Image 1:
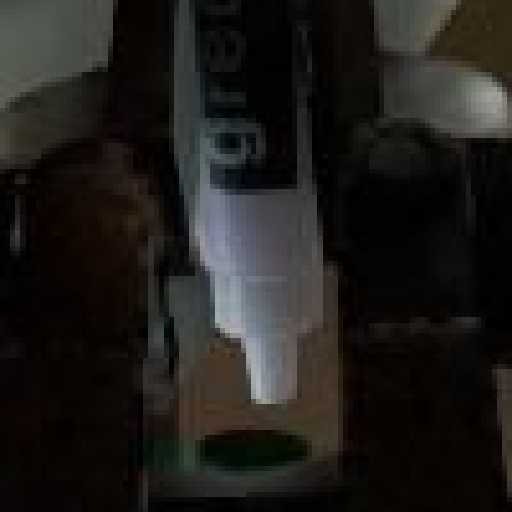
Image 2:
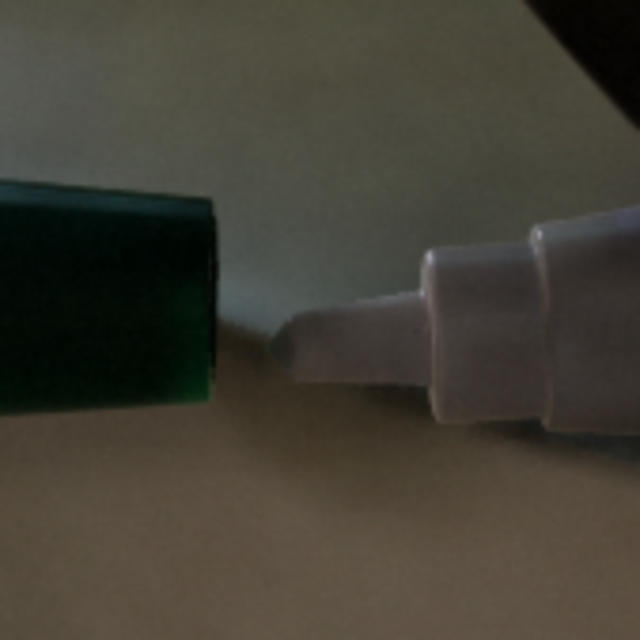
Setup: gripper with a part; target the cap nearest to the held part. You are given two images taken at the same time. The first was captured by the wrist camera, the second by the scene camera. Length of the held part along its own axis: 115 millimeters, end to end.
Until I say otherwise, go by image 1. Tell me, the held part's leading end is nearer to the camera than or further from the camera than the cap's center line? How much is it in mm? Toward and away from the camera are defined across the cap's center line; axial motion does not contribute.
2.6 mm further
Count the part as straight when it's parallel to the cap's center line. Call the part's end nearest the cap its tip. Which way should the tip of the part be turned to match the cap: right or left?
Left
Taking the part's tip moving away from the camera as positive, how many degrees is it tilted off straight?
4°
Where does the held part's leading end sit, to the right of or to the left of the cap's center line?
Right
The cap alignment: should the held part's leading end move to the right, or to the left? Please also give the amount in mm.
2.5 mm left
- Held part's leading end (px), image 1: (274, 411)
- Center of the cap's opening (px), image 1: (253, 447)
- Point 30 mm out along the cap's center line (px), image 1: (256, 213)
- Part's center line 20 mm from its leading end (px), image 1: (265, 260)
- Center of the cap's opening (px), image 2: (213, 301)
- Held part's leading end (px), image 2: (265, 349)
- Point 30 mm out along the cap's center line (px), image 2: (623, 306)
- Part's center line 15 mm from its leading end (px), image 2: (469, 334)
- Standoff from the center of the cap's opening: 3.9 mm
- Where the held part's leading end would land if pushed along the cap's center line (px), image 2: (212, 348)
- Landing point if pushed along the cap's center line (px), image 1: (273, 440)
